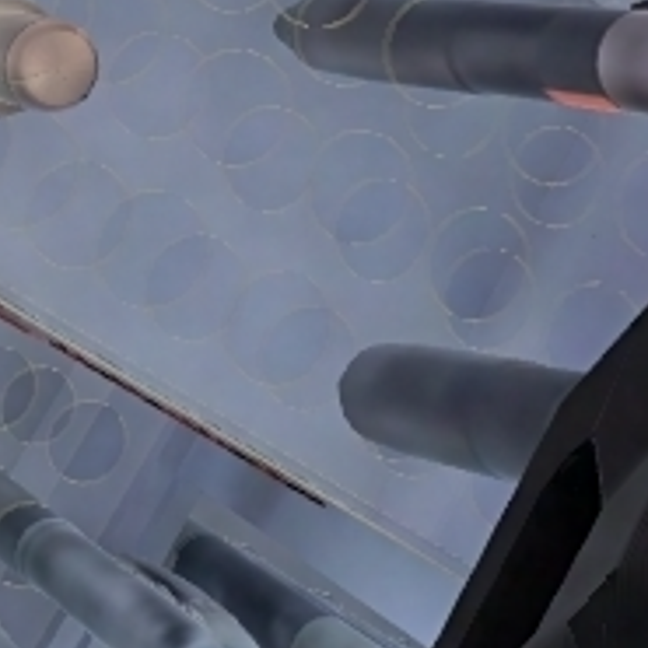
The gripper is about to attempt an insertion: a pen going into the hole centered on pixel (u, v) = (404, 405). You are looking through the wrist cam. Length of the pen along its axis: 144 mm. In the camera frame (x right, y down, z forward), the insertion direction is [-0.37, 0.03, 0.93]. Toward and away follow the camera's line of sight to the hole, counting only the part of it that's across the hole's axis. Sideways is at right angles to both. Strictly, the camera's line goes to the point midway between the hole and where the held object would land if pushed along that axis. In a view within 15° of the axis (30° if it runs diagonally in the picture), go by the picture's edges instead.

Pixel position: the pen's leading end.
(353, 386)
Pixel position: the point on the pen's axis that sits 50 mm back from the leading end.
(495, 416)
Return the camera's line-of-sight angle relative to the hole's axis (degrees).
26 degrees
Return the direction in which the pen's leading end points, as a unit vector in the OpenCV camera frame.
[-0.26, 0.19, 0.95]
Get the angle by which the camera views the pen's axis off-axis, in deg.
15 degrees
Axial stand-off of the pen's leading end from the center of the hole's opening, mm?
2.2 mm
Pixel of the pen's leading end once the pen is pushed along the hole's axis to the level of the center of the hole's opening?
(345, 382)
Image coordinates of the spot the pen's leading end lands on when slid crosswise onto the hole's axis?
(412, 409)
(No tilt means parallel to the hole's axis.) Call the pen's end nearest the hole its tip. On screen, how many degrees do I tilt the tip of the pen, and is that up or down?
4°, up
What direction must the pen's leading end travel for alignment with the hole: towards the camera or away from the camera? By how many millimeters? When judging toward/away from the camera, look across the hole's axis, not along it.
away, 7.6 mm
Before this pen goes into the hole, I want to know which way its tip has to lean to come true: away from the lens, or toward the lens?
Toward the lens
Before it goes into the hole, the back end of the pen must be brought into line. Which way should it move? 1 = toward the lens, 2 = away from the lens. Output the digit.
2
